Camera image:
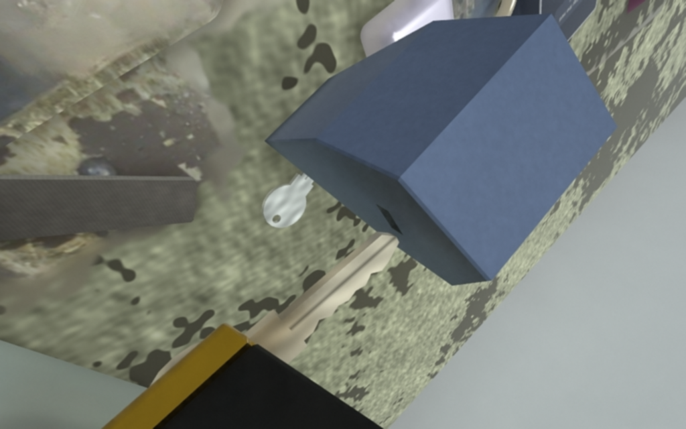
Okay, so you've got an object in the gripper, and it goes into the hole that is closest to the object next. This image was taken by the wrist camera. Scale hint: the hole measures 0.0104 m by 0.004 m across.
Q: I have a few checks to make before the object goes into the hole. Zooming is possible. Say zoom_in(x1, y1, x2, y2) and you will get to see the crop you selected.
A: zoom_in(240, 140, 450, 350)
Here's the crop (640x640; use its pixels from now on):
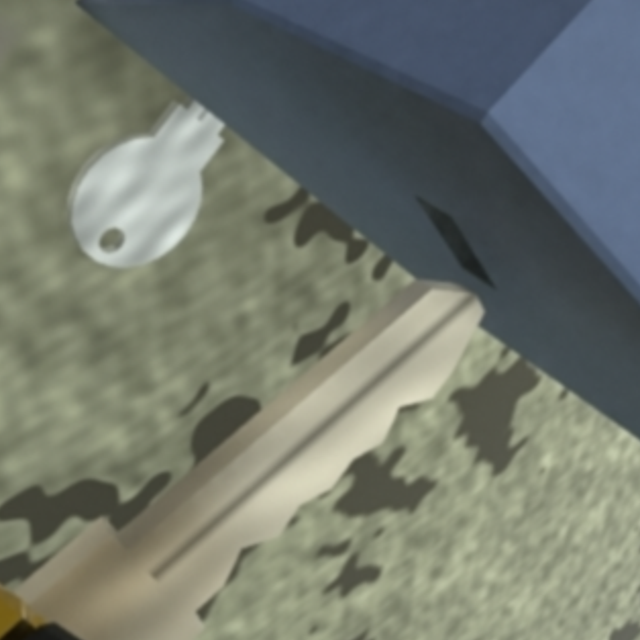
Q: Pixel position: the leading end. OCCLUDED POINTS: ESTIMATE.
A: (469, 294)
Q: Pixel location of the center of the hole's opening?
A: (457, 244)
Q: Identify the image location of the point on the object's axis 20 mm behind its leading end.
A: (273, 467)
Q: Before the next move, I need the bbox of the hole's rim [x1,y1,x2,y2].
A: [419, 200, 493, 286]
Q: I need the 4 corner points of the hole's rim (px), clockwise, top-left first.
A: (419, 200), (452, 220), (493, 286), (462, 265)
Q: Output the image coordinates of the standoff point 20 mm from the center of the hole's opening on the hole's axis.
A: (298, 421)
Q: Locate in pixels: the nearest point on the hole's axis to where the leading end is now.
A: (430, 275)
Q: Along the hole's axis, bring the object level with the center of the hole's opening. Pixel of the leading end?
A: (499, 260)
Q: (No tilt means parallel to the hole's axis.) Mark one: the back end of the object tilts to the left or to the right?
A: left
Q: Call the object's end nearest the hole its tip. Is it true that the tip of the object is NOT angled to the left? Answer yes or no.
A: yes
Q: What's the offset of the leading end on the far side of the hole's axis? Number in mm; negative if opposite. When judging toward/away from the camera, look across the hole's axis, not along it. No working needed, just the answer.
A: -5.5
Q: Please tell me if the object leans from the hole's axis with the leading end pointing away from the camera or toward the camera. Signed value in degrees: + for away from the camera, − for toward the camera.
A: 7
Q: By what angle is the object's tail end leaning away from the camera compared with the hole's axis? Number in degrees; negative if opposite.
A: -7
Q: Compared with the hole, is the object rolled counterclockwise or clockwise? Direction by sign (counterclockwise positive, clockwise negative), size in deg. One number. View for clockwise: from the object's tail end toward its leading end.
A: 11
